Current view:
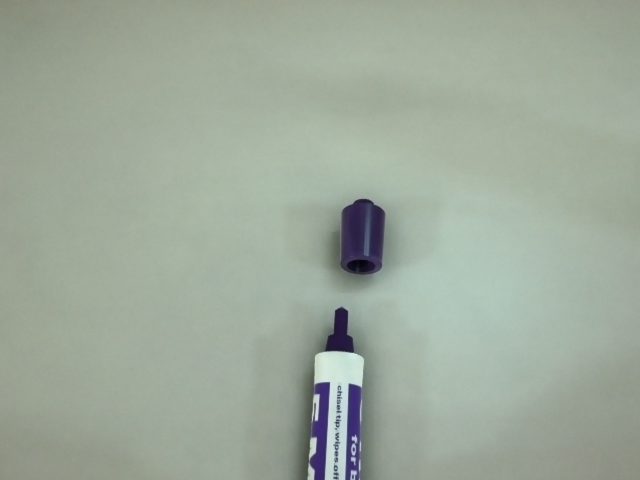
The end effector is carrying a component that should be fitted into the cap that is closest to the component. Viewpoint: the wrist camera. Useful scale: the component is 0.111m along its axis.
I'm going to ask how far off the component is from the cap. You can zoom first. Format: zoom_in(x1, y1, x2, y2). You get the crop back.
zoom_in(240, 230, 440, 430)
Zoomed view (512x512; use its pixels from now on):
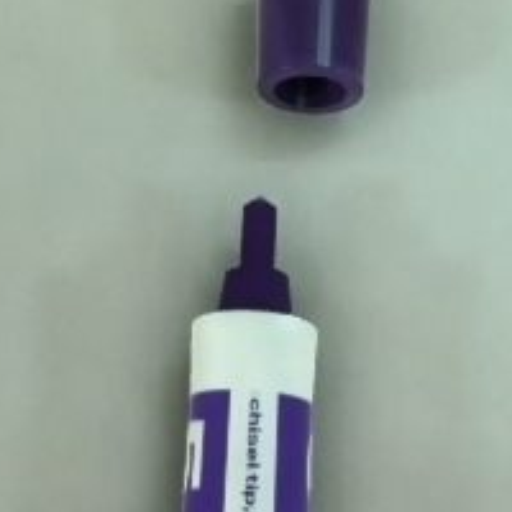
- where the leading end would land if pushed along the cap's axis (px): [267, 88]
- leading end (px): [260, 195]
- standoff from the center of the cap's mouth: 17.3 mm
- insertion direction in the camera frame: [0.08, -0.87, 0.49]
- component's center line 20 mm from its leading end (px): [254, 333]

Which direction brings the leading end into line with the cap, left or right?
right

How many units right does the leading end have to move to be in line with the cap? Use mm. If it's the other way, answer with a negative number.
6.5

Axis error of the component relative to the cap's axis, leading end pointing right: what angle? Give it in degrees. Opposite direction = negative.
-1
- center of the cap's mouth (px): [309, 92]
